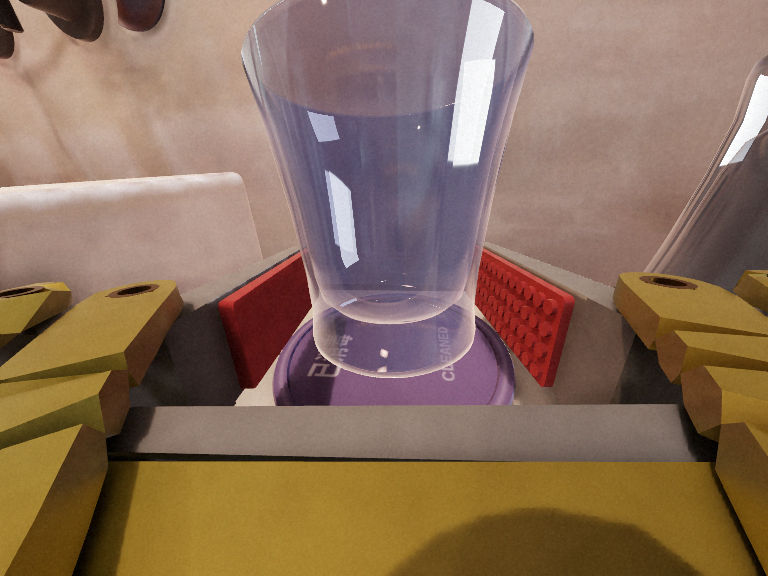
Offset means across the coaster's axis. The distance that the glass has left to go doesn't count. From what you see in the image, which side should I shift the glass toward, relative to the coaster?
The left
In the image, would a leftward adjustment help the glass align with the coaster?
Yes
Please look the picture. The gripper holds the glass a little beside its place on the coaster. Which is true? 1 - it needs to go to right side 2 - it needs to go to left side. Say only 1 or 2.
2
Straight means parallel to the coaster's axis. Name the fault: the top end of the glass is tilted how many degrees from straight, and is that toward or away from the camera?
6 degrees away from the camera
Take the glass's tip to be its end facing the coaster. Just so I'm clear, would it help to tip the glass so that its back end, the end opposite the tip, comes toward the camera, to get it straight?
Yes
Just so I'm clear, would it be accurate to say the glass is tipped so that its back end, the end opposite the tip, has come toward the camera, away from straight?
No
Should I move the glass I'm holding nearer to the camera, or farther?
I should move it nearer.
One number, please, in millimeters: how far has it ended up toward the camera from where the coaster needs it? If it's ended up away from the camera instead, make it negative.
-6.0 mm
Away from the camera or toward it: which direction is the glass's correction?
Toward the camera.
